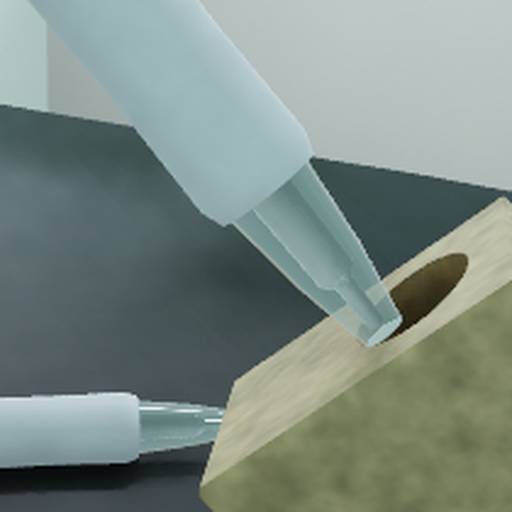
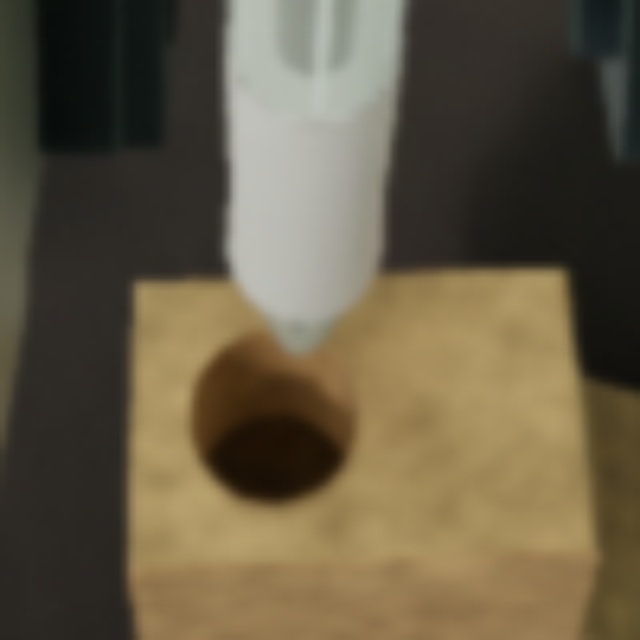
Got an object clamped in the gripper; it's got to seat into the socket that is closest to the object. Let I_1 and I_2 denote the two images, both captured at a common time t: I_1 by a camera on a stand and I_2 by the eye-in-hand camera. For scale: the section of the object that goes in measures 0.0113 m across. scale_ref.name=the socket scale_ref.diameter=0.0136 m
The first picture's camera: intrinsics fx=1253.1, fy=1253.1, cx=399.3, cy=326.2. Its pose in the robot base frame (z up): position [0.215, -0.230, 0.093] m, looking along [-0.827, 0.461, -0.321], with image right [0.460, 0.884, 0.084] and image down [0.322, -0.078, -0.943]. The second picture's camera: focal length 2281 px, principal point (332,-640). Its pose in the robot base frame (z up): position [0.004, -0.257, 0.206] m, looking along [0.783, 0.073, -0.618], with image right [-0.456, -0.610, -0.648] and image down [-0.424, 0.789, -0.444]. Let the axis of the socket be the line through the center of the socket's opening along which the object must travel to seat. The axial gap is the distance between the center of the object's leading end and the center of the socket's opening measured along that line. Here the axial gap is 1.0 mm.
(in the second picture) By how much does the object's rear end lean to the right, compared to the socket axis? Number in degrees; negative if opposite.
1
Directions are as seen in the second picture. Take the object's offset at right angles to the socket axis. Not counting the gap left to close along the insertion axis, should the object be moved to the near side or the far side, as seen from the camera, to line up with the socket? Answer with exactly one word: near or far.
near
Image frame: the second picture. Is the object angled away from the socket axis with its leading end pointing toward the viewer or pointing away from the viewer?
away
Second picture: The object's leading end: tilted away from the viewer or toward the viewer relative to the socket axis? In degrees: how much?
4° away
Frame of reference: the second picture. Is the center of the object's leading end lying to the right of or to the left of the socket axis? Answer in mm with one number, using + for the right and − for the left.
2.2
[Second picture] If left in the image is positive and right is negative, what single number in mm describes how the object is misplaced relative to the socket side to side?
-2.2 mm
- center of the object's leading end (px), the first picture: (384,332)
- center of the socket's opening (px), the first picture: (411,298)
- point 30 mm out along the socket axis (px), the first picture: (211,50)
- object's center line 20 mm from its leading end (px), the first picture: (246,162)
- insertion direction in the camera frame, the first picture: [0.60, 0.73, 0.31]
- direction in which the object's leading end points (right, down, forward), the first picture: [0.61, 0.75, 0.25]
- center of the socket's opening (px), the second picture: (273,414)
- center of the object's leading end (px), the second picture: (300,328)
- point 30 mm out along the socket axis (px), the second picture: (271,253)
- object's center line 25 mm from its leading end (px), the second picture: (306,213)
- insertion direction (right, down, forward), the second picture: [-0.01, 0.71, 0.70]
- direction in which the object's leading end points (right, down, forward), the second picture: [-0.03, 0.66, 0.75]
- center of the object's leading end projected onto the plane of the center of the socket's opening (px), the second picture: (300,333)
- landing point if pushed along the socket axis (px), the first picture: (390,339)
